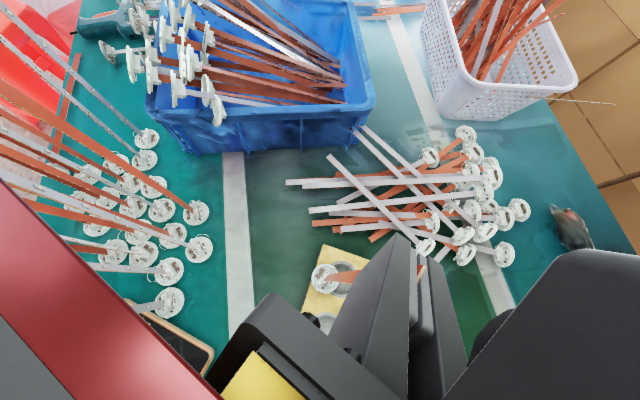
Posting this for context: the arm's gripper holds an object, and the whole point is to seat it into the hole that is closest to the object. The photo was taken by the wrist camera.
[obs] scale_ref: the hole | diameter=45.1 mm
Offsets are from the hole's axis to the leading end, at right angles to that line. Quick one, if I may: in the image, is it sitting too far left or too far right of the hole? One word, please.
left
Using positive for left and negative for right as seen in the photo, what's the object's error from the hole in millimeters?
+25.0 mm
